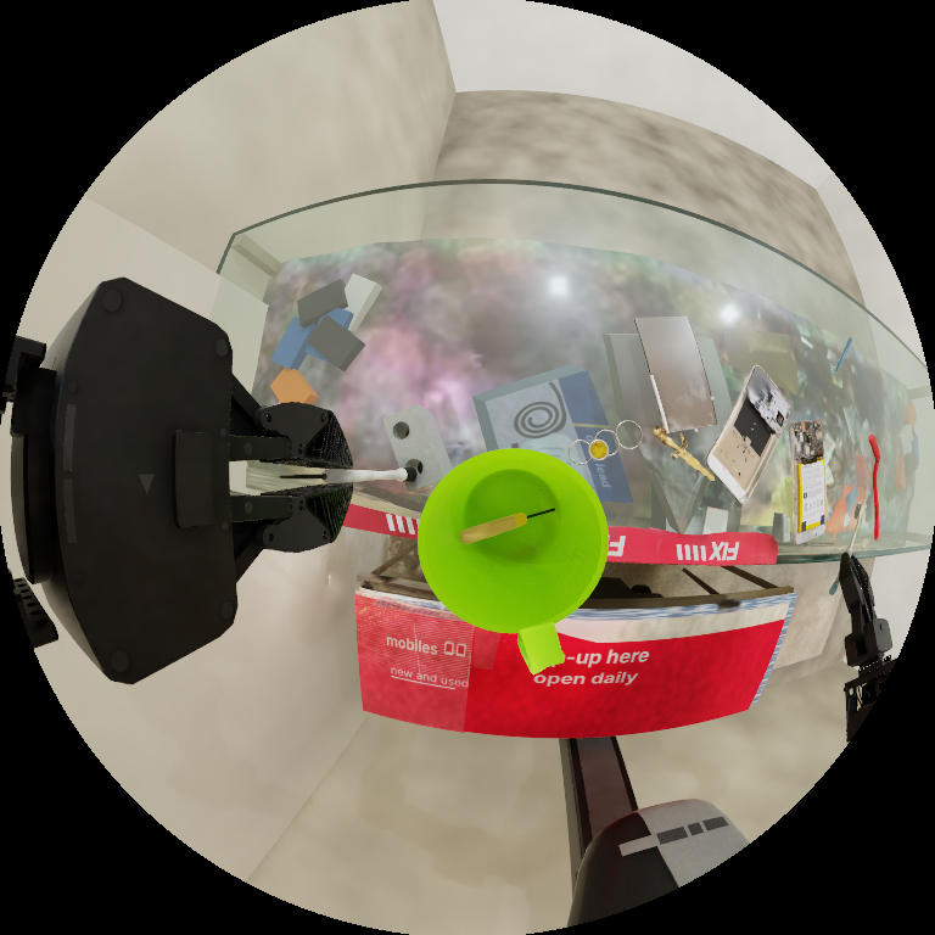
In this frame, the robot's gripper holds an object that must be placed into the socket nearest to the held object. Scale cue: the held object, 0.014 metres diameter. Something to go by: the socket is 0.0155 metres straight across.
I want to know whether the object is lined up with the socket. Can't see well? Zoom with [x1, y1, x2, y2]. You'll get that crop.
[340, 410, 470, 540]
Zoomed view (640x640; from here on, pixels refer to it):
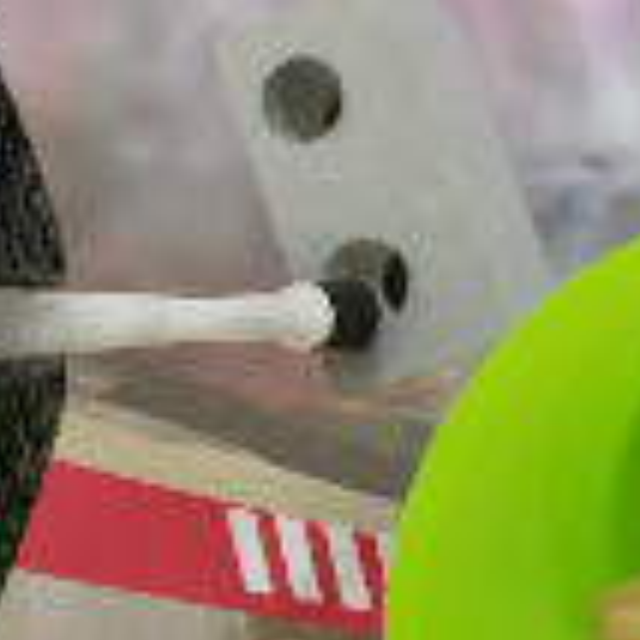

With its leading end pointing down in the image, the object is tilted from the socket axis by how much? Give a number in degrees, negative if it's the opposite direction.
1

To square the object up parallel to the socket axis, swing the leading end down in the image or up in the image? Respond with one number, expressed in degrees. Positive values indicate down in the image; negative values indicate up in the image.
-1

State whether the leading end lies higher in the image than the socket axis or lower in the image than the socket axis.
lower

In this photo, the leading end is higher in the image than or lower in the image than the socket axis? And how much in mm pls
5.7 mm lower

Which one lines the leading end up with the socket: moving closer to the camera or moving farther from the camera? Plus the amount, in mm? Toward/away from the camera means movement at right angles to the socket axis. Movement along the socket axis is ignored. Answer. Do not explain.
2.1 mm closer

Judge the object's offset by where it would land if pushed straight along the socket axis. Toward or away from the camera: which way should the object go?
Toward the camera

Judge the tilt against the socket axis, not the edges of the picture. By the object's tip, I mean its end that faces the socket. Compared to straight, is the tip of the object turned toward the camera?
Yes

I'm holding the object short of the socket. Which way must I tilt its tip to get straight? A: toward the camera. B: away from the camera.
B
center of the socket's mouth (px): [365, 282]
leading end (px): [348, 316]
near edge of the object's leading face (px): [383, 315]
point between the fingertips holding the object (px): [33, 322]
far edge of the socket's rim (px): [322, 283]
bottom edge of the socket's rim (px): [366, 328]
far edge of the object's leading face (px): [313, 316]
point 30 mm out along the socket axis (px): [307, 281]
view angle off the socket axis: 17°
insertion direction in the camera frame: [0.14, 0.00, 0.99]
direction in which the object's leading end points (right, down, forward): [0.39, 0.01, 0.92]

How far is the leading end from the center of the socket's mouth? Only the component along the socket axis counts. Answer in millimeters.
Hard to tell at this size: probably 0 to 19 mm. A closer look would settle it.
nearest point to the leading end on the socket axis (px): [359, 282]
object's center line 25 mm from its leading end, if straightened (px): [298, 318]
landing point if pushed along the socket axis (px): [355, 315]
